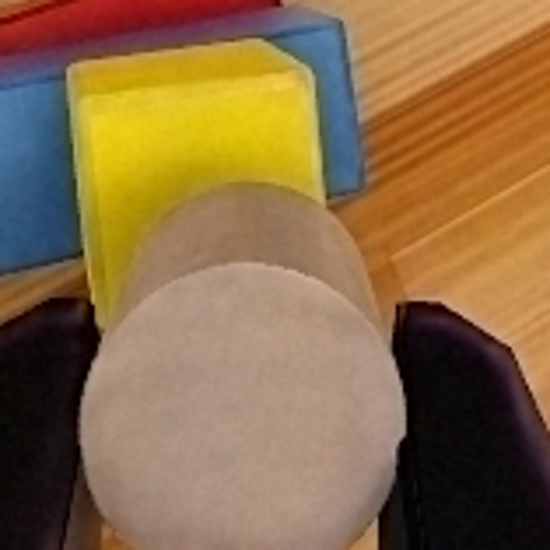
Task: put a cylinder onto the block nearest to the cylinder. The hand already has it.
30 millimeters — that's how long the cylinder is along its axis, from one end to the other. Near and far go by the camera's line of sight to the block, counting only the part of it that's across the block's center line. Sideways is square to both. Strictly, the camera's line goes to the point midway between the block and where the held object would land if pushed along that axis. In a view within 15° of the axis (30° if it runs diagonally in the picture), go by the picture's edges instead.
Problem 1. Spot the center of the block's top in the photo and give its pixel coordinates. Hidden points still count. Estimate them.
(209,198)
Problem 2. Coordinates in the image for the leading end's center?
(247,302)
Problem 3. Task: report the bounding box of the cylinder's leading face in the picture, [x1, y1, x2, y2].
[123, 179, 369, 425]
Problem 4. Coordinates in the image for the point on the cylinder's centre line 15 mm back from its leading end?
(245,356)
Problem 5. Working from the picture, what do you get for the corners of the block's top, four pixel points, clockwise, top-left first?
(74,101), (315,67), (335,288), (97,336)
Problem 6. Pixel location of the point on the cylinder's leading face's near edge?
(188,194)
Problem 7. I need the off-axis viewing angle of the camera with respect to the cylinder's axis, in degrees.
20
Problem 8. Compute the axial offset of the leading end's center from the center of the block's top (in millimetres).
10.6
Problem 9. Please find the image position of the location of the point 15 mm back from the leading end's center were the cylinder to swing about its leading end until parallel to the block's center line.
(278,358)
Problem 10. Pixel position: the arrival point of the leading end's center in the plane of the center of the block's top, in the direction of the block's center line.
(229,270)
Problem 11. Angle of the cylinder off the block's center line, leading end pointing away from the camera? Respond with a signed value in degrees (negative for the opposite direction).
8
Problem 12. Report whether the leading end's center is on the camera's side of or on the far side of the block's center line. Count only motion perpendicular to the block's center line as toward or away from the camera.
Far side
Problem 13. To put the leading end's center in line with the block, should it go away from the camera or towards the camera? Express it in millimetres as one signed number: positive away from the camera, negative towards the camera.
-9.3
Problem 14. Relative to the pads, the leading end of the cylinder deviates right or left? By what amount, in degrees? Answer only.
0°
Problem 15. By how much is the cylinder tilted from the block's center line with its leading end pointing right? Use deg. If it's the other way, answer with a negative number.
10
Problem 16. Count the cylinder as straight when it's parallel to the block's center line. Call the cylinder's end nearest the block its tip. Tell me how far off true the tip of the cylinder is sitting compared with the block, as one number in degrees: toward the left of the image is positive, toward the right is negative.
-10°
